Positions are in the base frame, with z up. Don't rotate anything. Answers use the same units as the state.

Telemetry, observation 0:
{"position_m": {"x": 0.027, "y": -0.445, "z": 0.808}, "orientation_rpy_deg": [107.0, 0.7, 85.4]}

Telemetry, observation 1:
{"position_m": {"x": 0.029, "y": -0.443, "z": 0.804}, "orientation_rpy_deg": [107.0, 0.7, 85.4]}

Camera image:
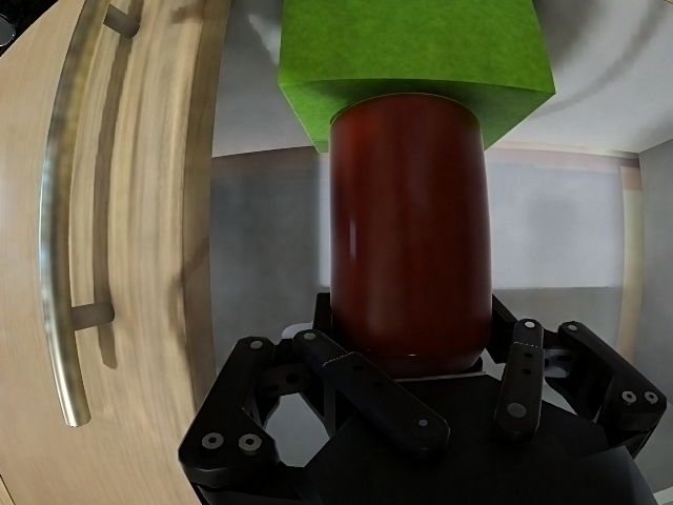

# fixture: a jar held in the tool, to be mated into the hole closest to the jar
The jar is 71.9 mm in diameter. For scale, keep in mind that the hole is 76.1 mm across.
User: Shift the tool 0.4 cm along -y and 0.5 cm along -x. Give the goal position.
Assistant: {"x": 0.024, "y": -0.447, "z": 0.804}
